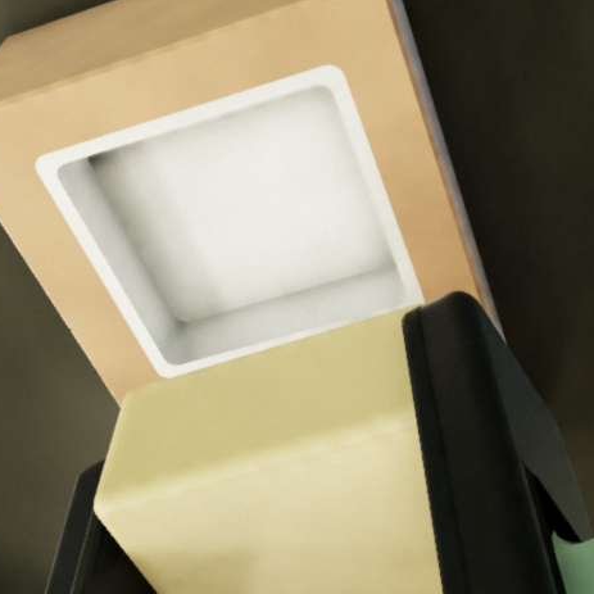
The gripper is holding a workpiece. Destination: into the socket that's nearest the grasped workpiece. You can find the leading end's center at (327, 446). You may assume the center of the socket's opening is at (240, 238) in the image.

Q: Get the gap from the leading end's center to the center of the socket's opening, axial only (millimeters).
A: 25
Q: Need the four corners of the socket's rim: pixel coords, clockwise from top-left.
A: (51, 167), (328, 80), (410, 302), (169, 367)
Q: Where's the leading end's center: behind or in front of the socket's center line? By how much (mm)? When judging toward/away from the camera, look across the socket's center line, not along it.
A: 9 mm behind
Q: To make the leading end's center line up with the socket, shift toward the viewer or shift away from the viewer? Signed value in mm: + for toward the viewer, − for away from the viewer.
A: +9
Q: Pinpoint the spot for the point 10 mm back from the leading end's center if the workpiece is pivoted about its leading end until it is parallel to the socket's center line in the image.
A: (325, 521)
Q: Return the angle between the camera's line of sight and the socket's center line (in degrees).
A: 32.6
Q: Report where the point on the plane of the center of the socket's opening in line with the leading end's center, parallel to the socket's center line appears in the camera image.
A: (329, 305)
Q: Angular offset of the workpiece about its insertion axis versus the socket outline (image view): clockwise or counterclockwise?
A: counterclockwise
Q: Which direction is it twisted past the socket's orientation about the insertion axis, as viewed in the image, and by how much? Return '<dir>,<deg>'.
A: counterclockwise,1.7
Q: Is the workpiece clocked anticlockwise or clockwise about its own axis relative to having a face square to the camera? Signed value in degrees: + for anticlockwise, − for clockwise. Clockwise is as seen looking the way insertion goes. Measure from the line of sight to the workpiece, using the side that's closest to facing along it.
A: +21.9
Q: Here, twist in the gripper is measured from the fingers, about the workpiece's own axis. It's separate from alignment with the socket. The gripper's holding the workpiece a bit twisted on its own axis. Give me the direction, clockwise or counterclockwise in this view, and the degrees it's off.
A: Clockwise, 9.2°
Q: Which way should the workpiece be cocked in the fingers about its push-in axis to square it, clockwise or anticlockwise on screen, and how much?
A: anticlockwise, 9.2°
